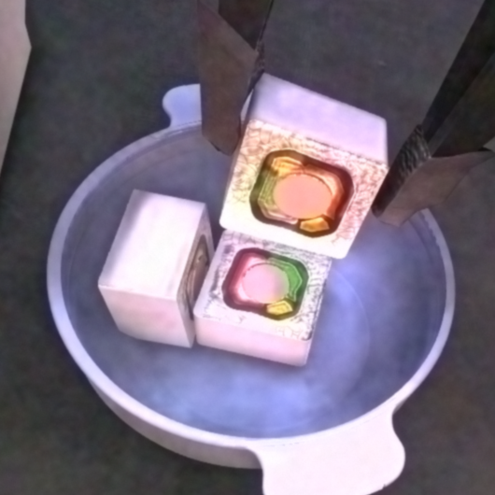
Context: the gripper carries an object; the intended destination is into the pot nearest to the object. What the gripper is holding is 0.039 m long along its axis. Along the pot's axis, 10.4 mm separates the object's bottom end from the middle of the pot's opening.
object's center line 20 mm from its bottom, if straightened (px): [291, 177]
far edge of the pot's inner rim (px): [291, 128]

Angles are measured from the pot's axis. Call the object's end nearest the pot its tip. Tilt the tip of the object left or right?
Right

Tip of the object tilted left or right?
Left
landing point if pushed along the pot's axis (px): [283, 238]

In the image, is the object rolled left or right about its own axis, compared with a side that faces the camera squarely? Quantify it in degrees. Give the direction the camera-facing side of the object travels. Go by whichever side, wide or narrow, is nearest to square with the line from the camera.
9° right
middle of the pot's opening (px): [274, 262]
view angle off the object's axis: 48°
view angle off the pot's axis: 33°

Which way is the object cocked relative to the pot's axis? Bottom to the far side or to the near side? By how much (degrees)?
11° to the near side

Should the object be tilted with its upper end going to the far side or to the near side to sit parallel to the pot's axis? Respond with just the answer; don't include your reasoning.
near side

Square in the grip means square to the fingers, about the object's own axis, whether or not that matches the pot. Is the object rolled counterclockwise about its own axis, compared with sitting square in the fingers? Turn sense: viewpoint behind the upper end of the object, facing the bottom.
yes
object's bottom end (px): [286, 219]
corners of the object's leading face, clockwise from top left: [228, 178], [344, 213], [343, 260], [218, 226]

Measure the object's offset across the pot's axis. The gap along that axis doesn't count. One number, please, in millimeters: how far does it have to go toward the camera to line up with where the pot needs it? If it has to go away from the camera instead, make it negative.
+10 mm

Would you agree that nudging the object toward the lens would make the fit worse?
No
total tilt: 15°
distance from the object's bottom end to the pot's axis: 10 mm
